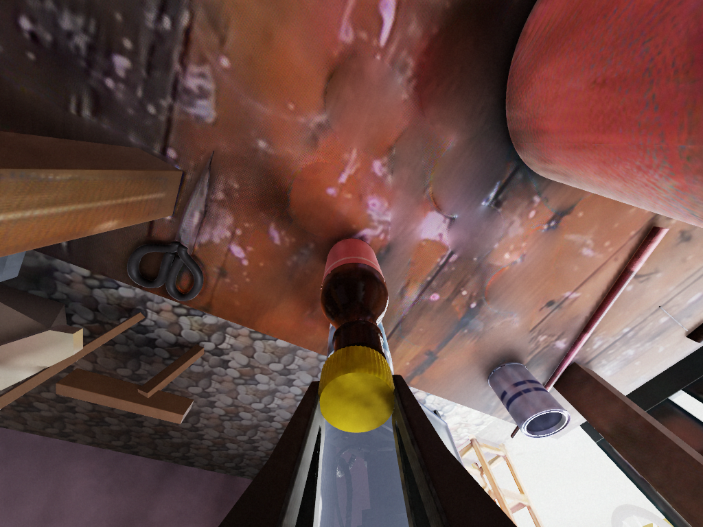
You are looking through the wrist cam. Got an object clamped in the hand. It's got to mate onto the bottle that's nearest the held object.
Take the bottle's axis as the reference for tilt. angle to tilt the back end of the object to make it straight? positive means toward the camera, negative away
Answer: -9°

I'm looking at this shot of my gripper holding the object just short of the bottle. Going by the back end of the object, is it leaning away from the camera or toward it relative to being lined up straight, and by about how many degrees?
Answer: Toward the camera, 9°

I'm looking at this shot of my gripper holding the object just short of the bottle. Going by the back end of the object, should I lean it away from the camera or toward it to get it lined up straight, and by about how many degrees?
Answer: Away from the camera, 9°

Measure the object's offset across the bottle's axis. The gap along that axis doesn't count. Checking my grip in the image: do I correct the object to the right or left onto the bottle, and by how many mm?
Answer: Right, 2.1 mm

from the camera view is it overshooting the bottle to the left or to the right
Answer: to the left

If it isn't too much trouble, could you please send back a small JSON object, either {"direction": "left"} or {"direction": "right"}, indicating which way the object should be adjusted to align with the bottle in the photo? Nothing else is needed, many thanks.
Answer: {"direction": "right"}
